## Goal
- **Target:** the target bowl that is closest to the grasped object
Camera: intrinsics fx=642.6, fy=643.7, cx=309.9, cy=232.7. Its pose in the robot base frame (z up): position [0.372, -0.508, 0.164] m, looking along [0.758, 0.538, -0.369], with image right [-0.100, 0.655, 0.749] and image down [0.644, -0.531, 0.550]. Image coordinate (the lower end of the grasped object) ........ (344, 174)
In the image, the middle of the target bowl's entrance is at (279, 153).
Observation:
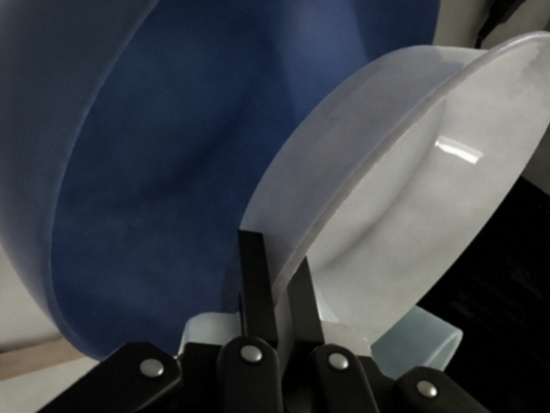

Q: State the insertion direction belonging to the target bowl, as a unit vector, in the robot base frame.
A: [0.00, 0.00, -1.00]
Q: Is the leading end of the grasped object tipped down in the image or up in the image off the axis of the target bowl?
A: Up
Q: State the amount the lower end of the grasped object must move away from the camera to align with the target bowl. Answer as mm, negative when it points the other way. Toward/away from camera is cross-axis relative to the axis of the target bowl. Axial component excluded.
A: -11.4
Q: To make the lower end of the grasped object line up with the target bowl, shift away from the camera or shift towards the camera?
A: Towards
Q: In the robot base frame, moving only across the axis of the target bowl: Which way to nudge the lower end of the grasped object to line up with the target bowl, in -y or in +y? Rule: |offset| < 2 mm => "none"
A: -y
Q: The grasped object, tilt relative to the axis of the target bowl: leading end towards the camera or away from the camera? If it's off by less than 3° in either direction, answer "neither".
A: neither
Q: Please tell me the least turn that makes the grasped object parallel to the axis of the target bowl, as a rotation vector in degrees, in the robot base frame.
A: [-5, -3, 0]
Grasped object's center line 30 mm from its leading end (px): (412, 232)
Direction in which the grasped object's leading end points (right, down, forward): [-0.69, -0.62, 0.38]
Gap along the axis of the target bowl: 17.9 mm
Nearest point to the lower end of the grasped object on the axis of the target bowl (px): (322, 182)
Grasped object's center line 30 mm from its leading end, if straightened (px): (418, 225)
